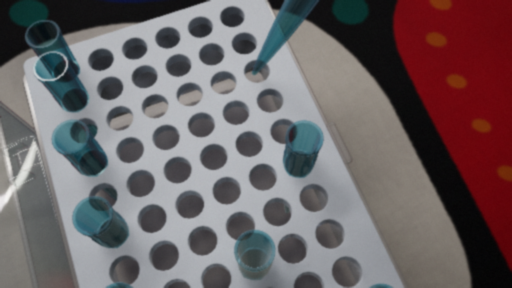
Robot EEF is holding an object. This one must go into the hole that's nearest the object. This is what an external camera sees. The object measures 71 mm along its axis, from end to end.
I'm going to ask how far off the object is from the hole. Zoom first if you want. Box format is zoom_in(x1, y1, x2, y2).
zoom_in(190, 0, 310, 120)
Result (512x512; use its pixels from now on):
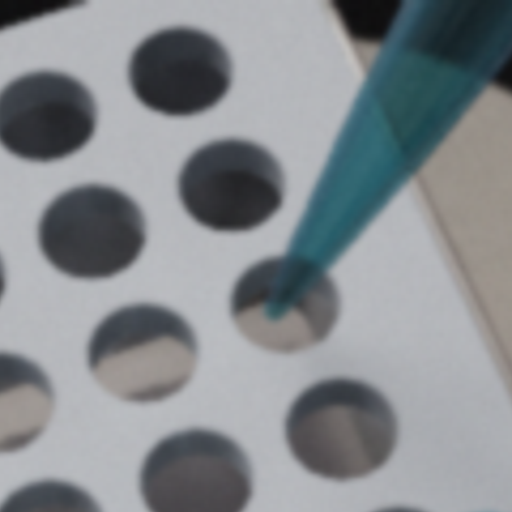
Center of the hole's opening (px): (285, 304)
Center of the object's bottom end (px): (273, 312)
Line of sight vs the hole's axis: 30°
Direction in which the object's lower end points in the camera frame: [-0.28, 0.30, 0.91]
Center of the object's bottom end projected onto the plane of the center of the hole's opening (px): (273, 321)
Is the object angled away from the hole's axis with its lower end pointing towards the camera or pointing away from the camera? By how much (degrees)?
5° away
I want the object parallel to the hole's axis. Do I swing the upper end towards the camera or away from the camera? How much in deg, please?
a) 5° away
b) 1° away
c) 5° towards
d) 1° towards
a
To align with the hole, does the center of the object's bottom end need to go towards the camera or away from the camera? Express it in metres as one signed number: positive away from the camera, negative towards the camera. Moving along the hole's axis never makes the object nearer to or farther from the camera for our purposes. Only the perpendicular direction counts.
0.0014
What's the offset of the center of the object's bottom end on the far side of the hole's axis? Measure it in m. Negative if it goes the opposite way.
-0.0014
